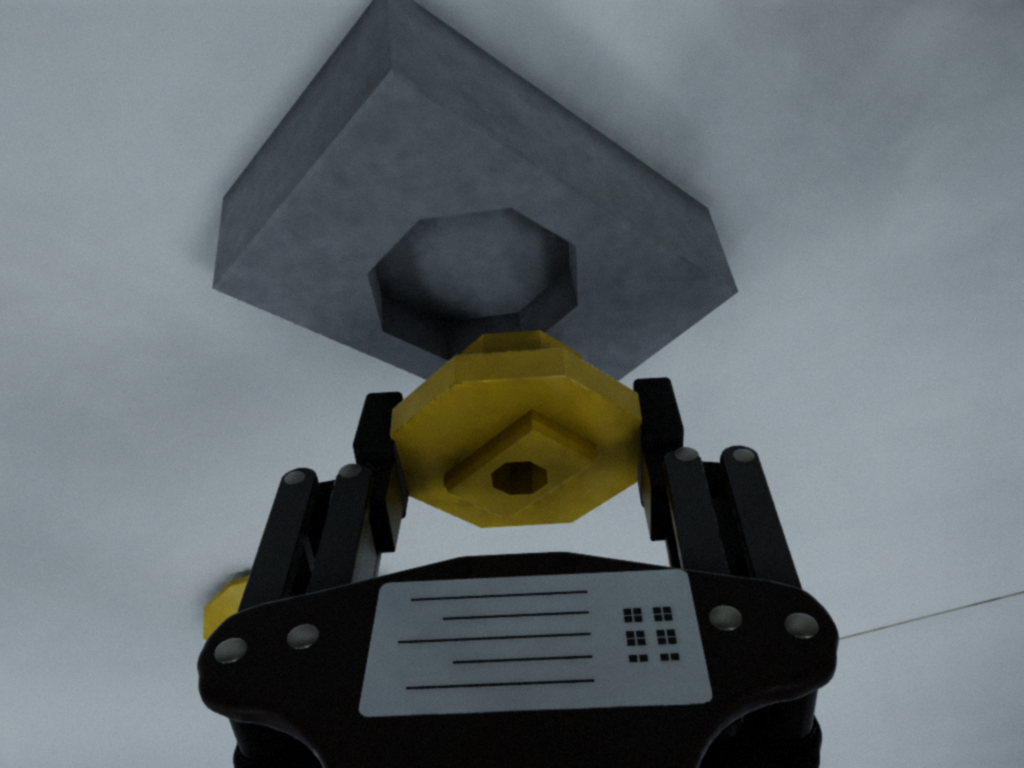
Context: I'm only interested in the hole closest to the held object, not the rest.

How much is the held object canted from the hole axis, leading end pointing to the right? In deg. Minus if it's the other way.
5
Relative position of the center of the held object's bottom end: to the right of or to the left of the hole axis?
Right
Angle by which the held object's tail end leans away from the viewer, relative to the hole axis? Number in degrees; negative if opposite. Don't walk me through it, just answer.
-3
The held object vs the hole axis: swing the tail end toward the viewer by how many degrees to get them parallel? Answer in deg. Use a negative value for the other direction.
-3
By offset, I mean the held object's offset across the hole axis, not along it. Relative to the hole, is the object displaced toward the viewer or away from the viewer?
Away from the viewer
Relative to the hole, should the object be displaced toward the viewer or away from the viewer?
Toward the viewer
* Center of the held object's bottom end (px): (516,377)
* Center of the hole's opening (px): (476,290)
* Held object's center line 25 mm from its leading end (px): (519,472)
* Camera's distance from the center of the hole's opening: 21.4 cm
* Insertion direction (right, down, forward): [-0.11, -0.78, 0.62]
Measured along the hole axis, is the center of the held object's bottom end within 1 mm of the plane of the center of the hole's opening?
No
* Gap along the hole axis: 24.4 mm
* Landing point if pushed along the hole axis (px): (504,294)
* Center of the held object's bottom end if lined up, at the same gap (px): (486,373)
